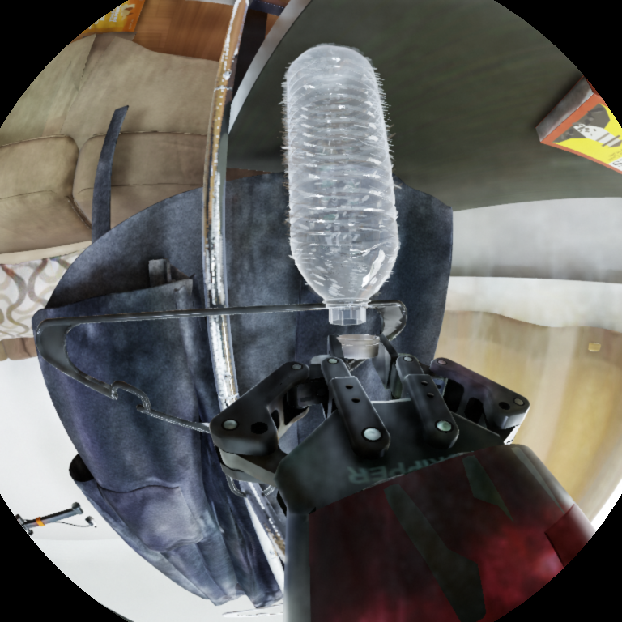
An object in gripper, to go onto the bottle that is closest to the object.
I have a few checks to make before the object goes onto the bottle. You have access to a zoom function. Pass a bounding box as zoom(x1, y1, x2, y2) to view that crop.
zoom(310, 280, 410, 380)
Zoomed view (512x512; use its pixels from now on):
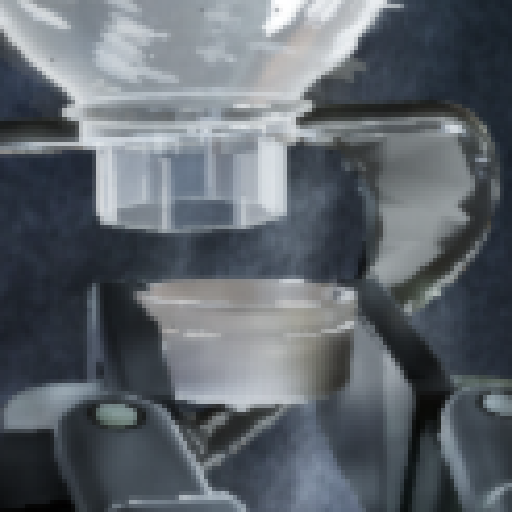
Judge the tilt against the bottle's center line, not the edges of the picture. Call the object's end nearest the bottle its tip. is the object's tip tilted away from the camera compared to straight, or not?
yes
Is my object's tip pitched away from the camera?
Yes.
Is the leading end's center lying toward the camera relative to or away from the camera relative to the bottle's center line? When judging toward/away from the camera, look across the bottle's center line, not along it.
away
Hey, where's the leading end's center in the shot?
(245, 291)
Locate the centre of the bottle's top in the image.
(190, 212)
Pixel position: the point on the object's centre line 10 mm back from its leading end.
(243, 369)
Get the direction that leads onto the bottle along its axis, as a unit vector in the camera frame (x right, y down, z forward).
[-0.04, -0.99, -0.13]
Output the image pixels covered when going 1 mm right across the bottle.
8.4
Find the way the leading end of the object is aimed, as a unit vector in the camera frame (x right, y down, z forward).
[0.00, -1.00, -0.03]
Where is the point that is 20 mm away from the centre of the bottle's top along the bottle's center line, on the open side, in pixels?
(192, 373)
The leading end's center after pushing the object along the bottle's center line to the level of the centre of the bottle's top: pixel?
(244, 200)
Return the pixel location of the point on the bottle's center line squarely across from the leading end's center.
(191, 309)
